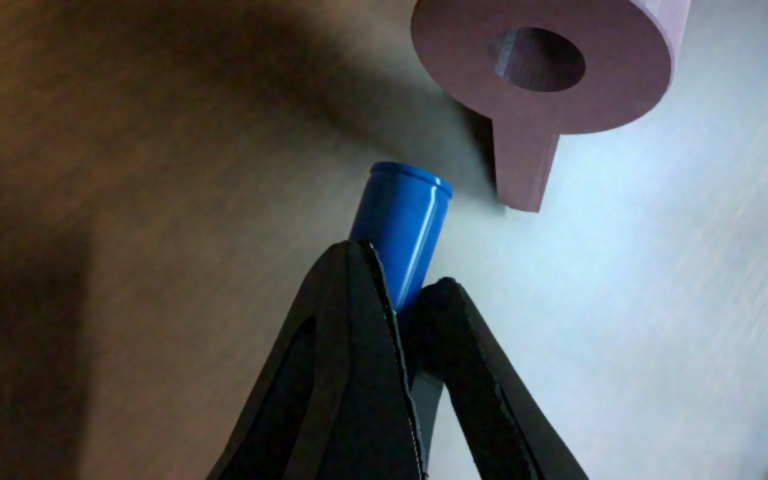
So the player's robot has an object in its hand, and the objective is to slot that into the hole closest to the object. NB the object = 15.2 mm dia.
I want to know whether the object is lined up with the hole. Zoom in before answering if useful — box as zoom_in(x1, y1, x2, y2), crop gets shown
zoom_in(310, 0, 740, 430)
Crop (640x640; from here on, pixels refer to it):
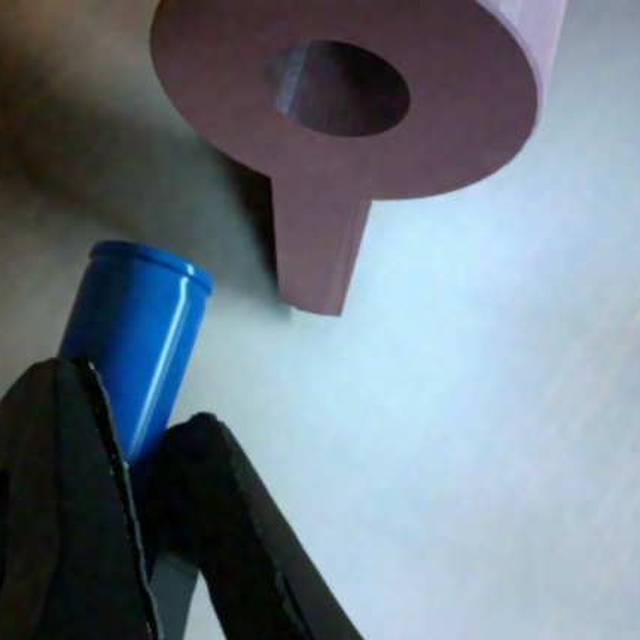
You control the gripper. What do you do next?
Swing the object's rear end 10 degrees to the near side, pivoting on its leading end. Move the object 15 mm right and 6 mm to the far side. Then push it straight in.
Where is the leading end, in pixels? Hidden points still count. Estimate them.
(152, 266)
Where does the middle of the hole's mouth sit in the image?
(334, 91)
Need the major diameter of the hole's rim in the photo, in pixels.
151 px
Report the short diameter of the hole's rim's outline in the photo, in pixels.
93 px
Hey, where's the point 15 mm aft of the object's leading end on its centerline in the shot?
(113, 385)
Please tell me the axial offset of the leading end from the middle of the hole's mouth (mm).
36 mm
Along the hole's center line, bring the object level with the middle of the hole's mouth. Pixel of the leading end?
(236, 30)
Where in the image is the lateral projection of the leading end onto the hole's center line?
(263, 324)
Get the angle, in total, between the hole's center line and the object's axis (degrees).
10 degrees
